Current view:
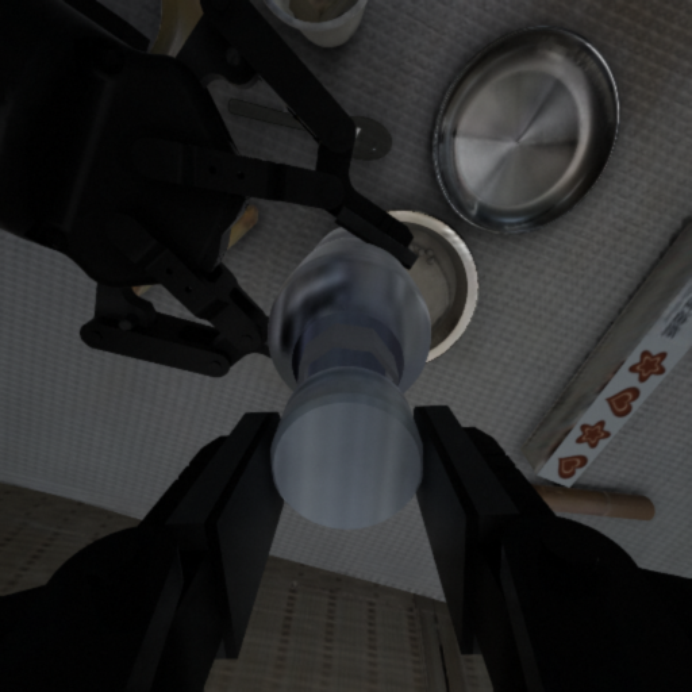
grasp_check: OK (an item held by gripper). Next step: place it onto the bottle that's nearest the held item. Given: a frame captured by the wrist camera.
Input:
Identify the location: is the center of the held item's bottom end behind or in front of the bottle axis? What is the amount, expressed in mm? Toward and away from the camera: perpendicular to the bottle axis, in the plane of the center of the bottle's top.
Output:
7.7 mm behind
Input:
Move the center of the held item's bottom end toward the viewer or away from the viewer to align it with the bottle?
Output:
toward
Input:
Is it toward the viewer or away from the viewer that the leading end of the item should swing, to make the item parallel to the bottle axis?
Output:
toward
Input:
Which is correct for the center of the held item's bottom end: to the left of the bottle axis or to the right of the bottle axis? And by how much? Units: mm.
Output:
0.8 mm right
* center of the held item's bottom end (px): [347, 427]
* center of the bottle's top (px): [346, 389]
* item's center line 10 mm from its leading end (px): [347, 450]
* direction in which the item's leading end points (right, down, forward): [0.01, -0.29, 0.96]
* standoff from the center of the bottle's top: 4.8 mm
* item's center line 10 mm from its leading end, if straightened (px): [346, 454]
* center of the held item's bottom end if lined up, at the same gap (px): [345, 399]
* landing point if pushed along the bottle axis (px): [348, 416]
